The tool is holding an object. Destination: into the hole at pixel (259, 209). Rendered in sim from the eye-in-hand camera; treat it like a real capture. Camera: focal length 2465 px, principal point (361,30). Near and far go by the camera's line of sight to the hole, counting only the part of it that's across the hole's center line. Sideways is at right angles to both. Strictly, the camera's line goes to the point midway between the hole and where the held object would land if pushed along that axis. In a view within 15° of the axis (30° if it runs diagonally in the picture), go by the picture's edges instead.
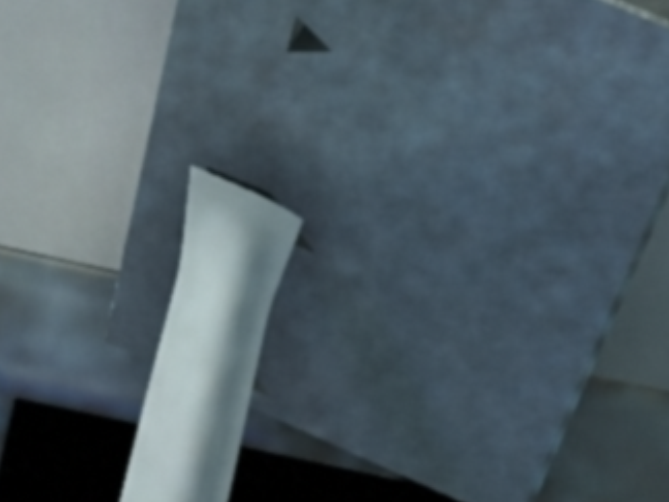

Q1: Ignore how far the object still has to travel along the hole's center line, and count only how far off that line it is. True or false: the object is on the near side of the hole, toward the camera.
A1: True
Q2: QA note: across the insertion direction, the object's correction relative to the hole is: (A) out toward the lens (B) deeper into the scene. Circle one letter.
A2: B
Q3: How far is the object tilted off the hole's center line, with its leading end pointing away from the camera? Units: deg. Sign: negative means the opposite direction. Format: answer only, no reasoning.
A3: -0.7
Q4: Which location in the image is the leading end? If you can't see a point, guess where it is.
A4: (248,191)
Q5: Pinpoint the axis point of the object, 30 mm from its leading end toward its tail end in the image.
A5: (191,437)
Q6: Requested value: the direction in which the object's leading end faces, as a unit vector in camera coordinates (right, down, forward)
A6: [0.14, -0.71, 0.69]
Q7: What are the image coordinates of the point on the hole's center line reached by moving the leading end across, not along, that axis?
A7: (233,253)
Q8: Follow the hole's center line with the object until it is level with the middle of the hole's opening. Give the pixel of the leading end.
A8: (275,147)
